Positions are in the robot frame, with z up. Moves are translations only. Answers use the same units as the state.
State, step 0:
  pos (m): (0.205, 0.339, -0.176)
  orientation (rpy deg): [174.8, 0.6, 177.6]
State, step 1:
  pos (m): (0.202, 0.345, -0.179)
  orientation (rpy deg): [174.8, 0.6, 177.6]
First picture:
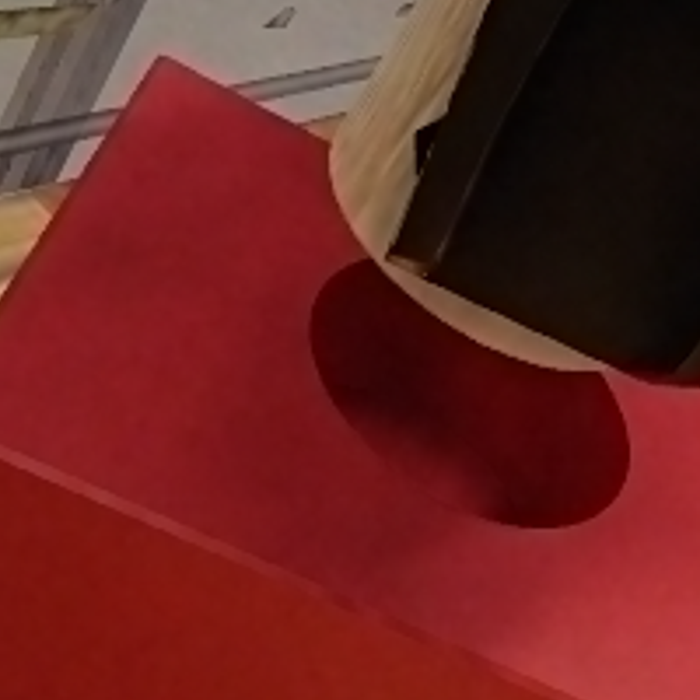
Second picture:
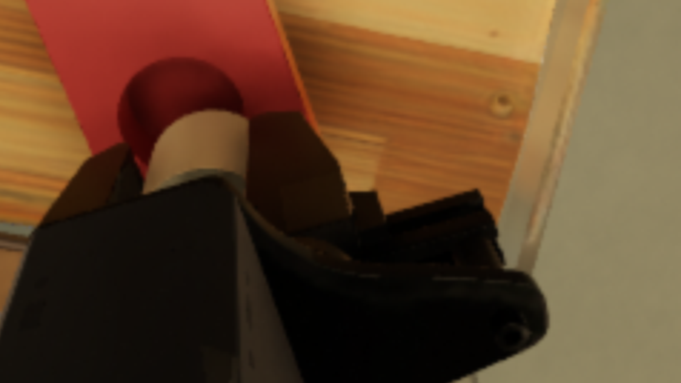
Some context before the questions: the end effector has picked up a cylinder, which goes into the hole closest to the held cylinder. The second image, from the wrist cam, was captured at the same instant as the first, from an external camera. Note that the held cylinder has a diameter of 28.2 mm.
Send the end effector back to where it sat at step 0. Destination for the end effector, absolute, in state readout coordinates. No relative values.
(0.205, 0.339, -0.176)
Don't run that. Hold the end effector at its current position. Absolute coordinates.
(0.202, 0.345, -0.179)
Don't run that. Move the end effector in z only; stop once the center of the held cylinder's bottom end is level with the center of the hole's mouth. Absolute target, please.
(0.202, 0.345, -0.197)
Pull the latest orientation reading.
[174.8, 0.6, 177.6]
